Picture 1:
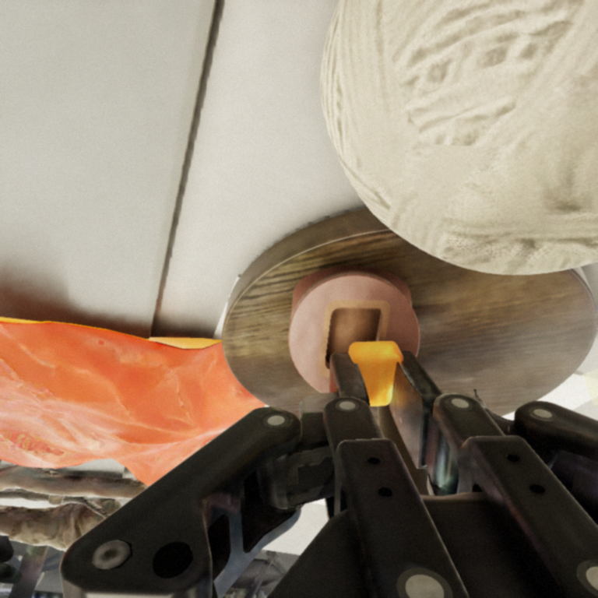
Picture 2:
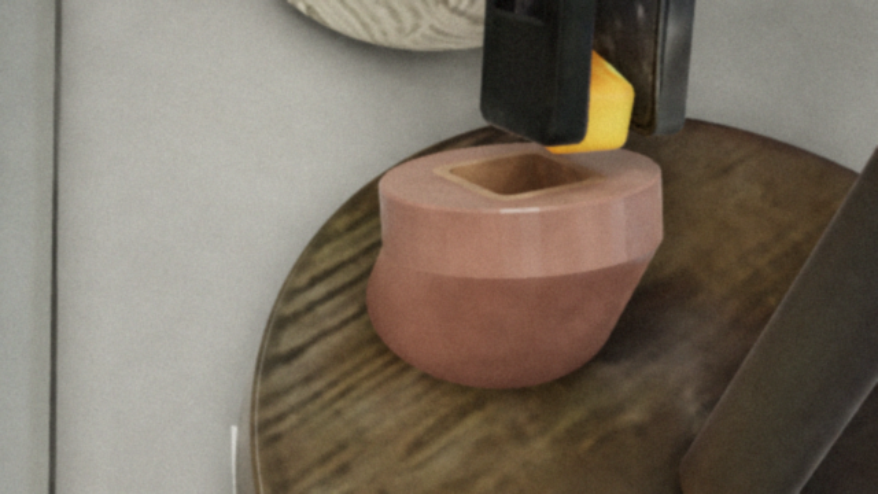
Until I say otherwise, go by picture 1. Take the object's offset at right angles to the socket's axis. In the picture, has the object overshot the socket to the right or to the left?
It has overshot to the right.
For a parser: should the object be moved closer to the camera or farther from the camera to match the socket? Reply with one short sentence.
It should be moved closer to the camera.
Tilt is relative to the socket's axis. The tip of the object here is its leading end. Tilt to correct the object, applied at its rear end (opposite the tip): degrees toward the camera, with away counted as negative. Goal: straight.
18°
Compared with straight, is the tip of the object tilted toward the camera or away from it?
The tip is tilted 18° toward the camera.
